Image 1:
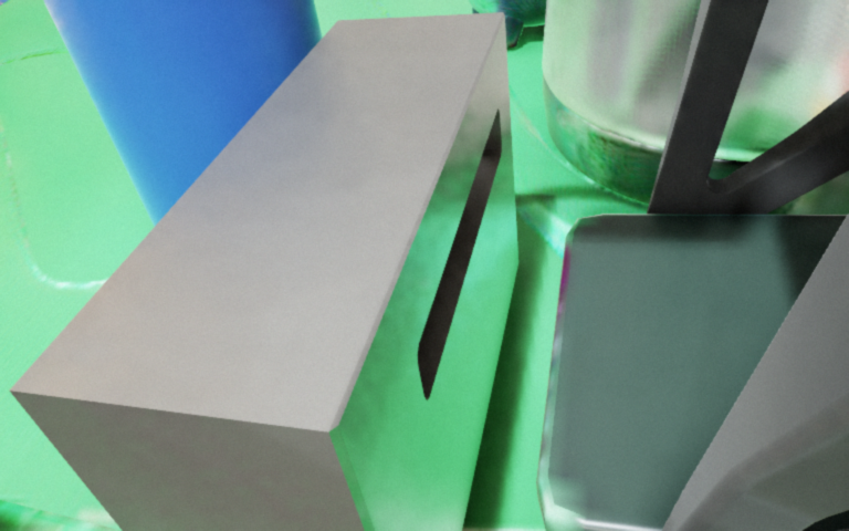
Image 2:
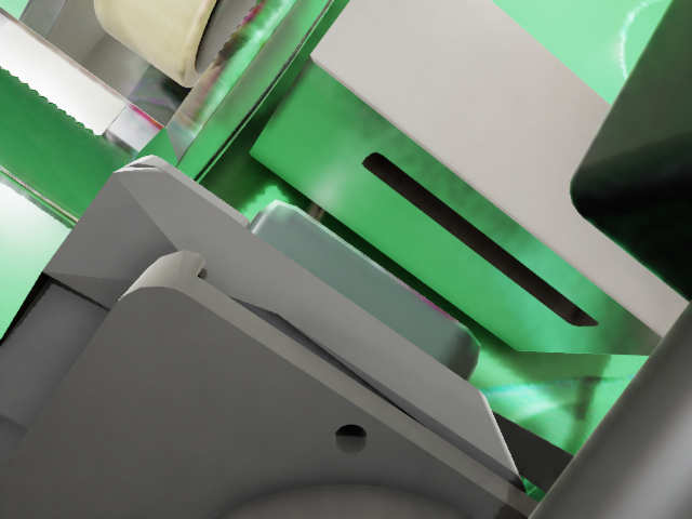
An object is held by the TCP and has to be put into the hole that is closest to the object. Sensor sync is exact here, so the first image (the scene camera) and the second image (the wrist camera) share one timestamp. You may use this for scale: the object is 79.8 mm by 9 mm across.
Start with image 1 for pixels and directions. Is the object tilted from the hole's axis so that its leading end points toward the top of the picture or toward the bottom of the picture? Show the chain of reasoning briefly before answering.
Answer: Leading end at (553, 347)
30 mm back along its center line: (717, 356)
If it were straight, that would be at (717, 361)
The difference has a component of 4.7 px toward the top of the picture
At about 5.39 px/mm, that's 4.7 / 5.39 = 0.9 mm
Its rear end leans asin(0.9 / 30) = 2° that way, so its leading end points toward the bottom of the picture
Answer: down
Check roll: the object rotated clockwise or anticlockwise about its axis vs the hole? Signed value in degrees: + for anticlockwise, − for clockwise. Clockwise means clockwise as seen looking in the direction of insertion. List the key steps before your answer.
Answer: Across its leading end, its midline runs from (534, 516) to (567, 234)
Matched to the hole, that would run from (533, 515) to (567, 235)
So it's rolled about 1° anticlockwise
Answer: 1
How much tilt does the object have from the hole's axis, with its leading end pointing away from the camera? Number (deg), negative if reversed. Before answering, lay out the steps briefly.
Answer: If it were straight, the object would be seen about 86° from end-on
It's seen about 85° from end-on
Its rear end leans 86 - 85 = 1° nearer to the camera, so its leading end points further from the camera
Answer: 1
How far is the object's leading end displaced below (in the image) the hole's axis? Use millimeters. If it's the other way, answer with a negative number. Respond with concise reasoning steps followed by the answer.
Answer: Leading end at (553, 347), hole at (469, 227)
Gap along the axis ≈ 18.9 mm
Pushed straight in, it lands at (460, 339)
Its miss has a component of 112.2 px toward the bottom of the picture
Scale that way ≈ 4.82 px/mm
Offset = 112.2 / 4.82 = 23.3 mm
Answer: 23.3
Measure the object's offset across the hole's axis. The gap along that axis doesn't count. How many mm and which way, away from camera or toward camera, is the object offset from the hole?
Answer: 2.0 mm toward the camera.
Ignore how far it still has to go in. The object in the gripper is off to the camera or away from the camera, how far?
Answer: To the camera, 2.0 mm.
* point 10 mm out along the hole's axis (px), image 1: (517, 229)
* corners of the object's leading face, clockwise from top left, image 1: (566, 219), (567, 248), (535, 529), (532, 501)
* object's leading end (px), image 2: (382, 270)
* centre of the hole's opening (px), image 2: (482, 245)
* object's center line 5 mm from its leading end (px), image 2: (373, 284)
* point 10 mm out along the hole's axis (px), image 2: (466, 273)
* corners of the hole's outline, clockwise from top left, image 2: (358, 163), (375, 149), (602, 325), (572, 326)
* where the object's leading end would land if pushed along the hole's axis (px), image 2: (413, 220)
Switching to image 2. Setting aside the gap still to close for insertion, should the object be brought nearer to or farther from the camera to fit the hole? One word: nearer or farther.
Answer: nearer
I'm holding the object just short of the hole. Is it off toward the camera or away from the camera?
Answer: It's off away from the camera.
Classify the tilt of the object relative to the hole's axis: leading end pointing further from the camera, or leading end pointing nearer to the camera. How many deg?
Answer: further, 2°
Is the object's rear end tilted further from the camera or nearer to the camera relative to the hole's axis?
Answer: nearer
